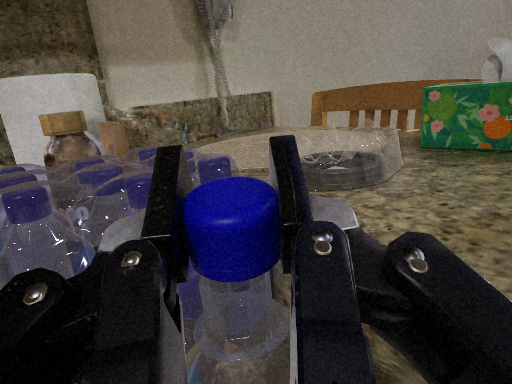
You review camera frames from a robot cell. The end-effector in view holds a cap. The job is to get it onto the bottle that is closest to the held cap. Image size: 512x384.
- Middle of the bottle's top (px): (234, 273)
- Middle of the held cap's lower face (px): (236, 250)
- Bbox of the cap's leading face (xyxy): [190, 224, 283, 283]
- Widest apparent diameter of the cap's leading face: 93 px
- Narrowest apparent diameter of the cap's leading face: 57 px
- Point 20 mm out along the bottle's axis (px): (226, 216)
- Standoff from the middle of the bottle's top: 8.2 mm
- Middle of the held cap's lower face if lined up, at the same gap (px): (231, 251)
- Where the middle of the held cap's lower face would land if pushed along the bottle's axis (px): (239, 273)

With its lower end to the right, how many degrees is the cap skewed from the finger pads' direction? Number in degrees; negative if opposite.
+1.8

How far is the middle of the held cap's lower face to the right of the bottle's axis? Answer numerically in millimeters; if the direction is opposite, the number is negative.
+1.7

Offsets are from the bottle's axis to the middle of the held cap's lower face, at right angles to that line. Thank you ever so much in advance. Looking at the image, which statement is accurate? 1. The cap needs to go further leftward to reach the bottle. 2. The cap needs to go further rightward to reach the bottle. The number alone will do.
1

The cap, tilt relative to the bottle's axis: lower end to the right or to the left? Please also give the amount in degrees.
Right, 1.1 deg

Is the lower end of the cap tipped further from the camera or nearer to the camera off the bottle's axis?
Further

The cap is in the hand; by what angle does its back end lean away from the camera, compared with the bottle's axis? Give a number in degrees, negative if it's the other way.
-10.1
